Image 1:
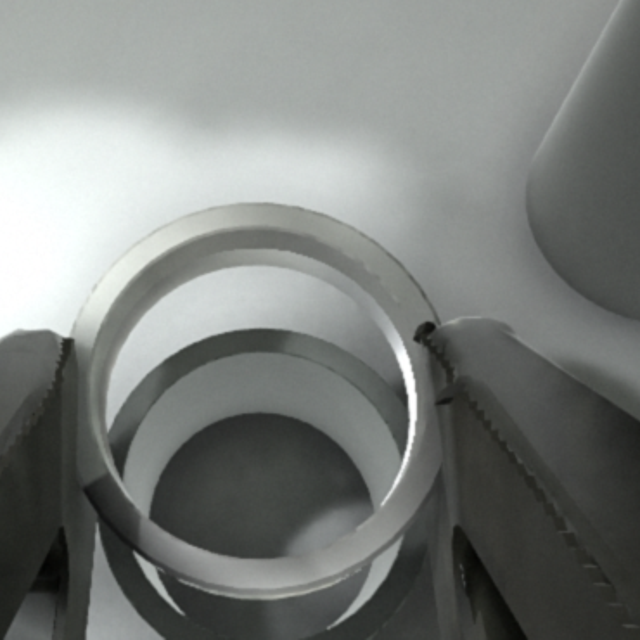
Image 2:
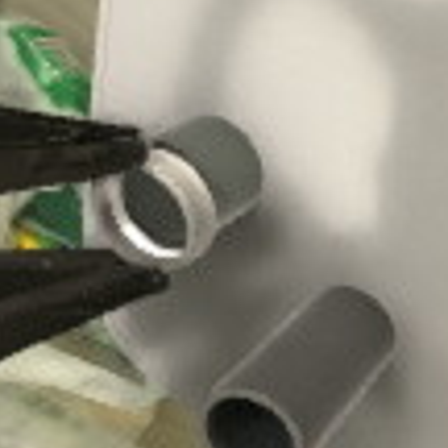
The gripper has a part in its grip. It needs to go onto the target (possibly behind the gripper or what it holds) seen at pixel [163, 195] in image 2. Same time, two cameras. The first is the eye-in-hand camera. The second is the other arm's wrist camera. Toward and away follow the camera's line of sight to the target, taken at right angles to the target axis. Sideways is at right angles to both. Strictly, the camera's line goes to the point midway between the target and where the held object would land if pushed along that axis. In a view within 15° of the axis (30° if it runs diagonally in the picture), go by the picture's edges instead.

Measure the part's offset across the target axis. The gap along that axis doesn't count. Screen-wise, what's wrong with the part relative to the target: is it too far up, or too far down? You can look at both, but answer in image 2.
It's too far down on the screen.

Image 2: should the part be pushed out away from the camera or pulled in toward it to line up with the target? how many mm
pushed out away from the camera, 4 mm

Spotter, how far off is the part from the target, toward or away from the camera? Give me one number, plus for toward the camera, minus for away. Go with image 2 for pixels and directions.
+4 mm
